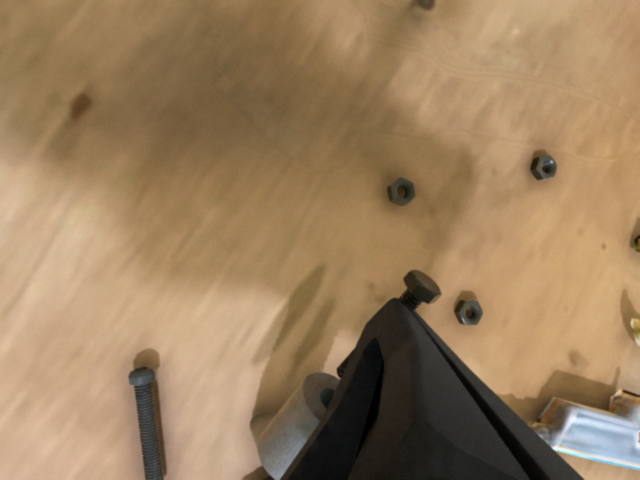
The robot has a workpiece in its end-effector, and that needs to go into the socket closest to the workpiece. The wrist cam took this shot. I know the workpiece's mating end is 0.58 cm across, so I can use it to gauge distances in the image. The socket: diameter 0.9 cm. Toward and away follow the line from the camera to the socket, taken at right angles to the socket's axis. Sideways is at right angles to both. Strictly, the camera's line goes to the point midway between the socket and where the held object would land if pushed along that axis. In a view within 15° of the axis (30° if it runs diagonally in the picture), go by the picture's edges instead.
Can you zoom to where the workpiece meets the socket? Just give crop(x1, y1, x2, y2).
crop(280, 330, 380, 430)
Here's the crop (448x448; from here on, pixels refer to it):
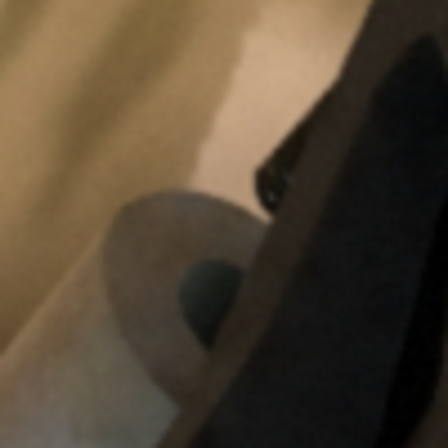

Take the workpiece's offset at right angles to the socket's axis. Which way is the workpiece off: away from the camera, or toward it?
away

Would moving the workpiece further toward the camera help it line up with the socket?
Yes
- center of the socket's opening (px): (236, 316)
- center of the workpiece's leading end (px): (284, 202)
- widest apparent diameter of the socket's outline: 140 px
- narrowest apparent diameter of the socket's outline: 87 px
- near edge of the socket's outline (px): (207, 350)
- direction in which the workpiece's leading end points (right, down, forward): [-0.55, 0.75, 0.38]
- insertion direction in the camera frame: [-0.51, 0.75, 0.42]
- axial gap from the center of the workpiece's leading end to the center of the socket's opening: 5.0 mm
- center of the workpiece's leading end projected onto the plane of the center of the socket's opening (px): (246, 246)
